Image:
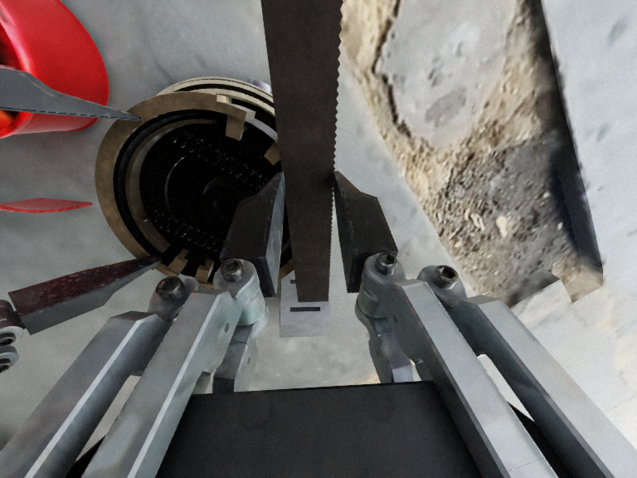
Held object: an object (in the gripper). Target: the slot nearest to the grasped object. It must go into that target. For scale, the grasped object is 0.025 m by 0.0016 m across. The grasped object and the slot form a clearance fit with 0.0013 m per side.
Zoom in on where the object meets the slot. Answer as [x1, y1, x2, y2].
[260, 210, 390, 340]
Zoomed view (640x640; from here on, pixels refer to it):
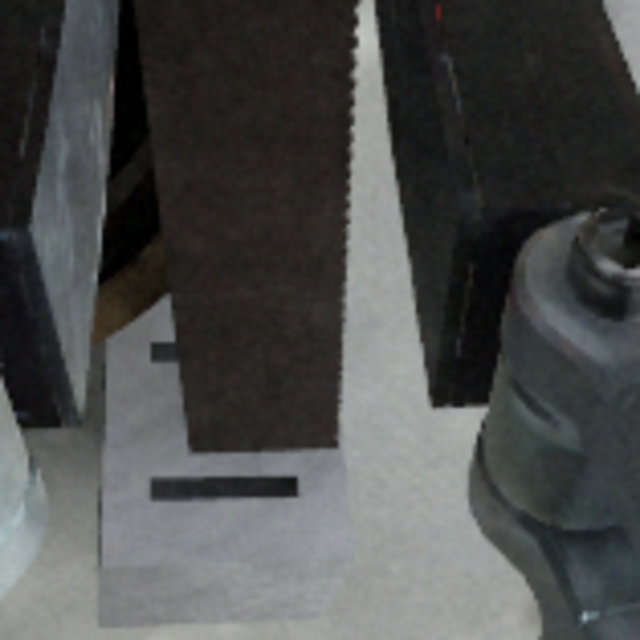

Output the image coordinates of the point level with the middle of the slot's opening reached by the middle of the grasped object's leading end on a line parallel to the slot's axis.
[248, 495]

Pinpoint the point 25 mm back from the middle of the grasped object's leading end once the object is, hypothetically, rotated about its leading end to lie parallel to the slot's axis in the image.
[284, 385]

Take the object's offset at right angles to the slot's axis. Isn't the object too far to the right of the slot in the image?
Yes

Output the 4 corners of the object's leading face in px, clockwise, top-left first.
[189, 446], [338, 440], [339, 449], [189, 454]

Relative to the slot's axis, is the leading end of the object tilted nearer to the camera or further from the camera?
nearer

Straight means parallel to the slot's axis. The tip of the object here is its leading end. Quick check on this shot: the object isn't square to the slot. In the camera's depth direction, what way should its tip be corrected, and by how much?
Away from the camera, 8°

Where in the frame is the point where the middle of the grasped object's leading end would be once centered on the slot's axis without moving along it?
[238, 439]

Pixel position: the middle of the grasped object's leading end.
[264, 447]

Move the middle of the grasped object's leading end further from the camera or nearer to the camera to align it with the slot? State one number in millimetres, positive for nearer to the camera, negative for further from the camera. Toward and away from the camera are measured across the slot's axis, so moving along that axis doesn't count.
-0.1

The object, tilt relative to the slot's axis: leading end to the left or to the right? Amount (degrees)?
10 degrees right

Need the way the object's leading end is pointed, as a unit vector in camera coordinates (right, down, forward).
[0.00, 0.73, 0.69]

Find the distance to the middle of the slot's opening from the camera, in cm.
21.5 cm

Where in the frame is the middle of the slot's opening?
[225, 488]
